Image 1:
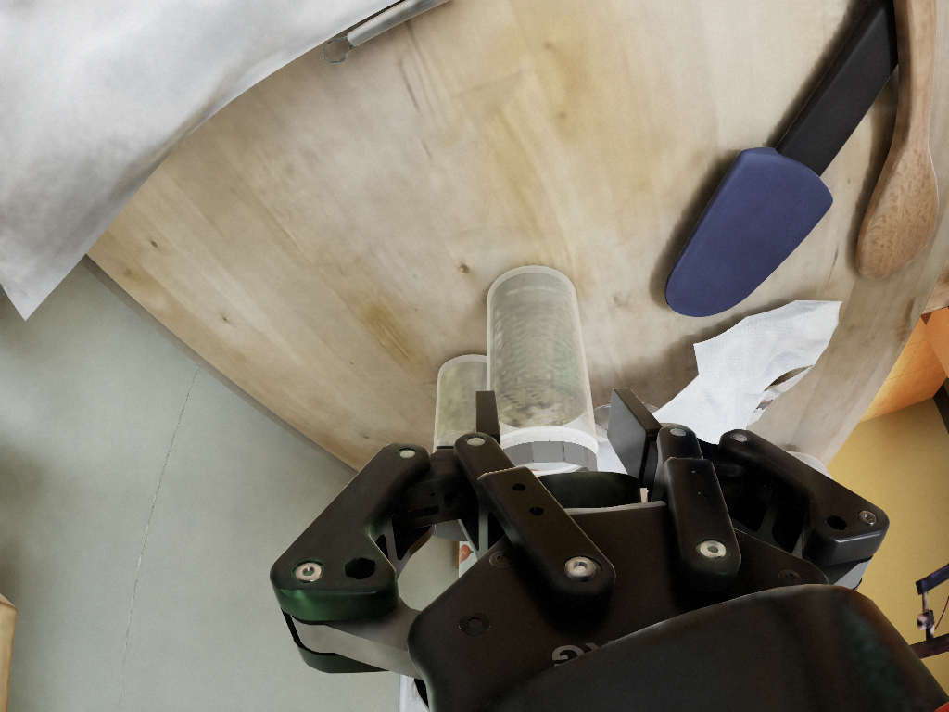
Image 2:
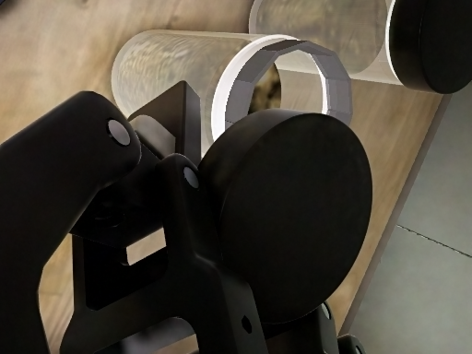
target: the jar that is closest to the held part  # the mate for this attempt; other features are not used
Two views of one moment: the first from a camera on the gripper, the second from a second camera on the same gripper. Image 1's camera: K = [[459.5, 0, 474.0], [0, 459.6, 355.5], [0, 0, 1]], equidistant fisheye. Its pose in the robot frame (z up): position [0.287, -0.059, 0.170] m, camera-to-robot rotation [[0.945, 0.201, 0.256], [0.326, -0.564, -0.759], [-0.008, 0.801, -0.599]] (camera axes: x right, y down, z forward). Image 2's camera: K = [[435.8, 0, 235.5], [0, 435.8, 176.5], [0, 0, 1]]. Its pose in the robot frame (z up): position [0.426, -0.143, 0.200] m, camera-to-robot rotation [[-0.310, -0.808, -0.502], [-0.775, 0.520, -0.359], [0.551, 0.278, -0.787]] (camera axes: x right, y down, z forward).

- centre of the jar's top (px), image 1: (542, 482)
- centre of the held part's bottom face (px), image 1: (564, 493)
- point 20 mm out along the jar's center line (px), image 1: (545, 530)
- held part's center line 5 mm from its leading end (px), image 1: (565, 508)
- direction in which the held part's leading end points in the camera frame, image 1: [-0.01, -0.85, 0.53]
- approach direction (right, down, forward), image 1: [0.01, -0.80, 0.60]
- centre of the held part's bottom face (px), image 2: (268, 208)
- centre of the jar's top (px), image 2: (302, 119)
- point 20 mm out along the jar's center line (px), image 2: (353, 132)
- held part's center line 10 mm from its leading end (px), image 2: (296, 218)
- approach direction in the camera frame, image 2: [-0.55, -0.28, 0.79]
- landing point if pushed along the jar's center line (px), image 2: (235, 189)
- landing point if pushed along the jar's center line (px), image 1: (560, 452)
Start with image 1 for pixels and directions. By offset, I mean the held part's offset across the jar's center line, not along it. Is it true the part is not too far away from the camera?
Yes
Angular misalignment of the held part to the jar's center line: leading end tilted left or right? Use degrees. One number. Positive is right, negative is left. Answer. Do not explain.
0
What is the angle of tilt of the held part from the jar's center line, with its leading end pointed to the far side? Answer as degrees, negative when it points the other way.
-5
